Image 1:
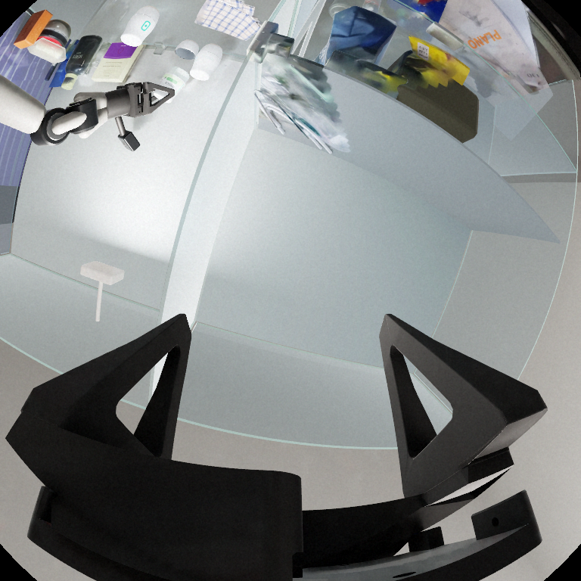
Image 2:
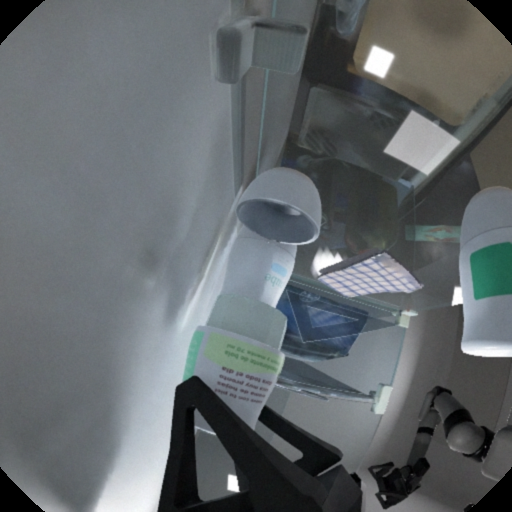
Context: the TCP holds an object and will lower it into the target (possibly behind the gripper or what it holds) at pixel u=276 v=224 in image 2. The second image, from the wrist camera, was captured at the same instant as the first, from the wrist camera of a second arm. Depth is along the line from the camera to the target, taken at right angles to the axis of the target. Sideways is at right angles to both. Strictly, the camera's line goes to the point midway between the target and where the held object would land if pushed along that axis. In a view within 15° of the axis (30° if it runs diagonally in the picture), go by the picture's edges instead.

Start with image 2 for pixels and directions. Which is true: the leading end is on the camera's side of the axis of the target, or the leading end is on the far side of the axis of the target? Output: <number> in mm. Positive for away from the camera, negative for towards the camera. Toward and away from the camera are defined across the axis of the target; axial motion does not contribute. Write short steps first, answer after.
Image 2: leading end at (251, 310), target at (276, 224)
Image 1: leading end at (181, 72), target at (185, 53)
Let g be the gap along the axis, d the offset away from image 2's camera, and s the offset to the right in image 2
s ≈ 2.2 mm
In image 2 it looks 54.0 mm out along the axis: 0.89 g + 0.45 d = 54.0
In image 1 it looks 12.8 mm across the axis (right is positive): 0.88 d - 0.48 s = 12.8
Solving: g = 52.7 mm, d = 15.7 mm
So: 15.7

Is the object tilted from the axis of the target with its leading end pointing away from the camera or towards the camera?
away
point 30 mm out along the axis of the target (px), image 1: (179, 63)
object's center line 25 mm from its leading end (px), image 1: (174, 80)
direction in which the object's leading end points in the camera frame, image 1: [0.51, -0.84, -0.16]
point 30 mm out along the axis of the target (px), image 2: (261, 269)
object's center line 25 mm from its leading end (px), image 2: (238, 349)
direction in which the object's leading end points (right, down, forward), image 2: [0.30, -0.82, 0.50]
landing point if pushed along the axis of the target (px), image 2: (276, 235)
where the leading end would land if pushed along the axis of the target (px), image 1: (191, 54)

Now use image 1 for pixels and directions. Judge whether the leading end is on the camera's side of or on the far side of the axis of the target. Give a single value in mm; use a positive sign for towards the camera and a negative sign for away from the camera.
9.3

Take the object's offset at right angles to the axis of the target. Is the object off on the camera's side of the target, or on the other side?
the camera's side

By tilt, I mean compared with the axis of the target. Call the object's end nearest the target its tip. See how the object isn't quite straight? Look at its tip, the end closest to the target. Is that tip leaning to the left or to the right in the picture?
Right

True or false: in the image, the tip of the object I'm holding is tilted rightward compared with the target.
True
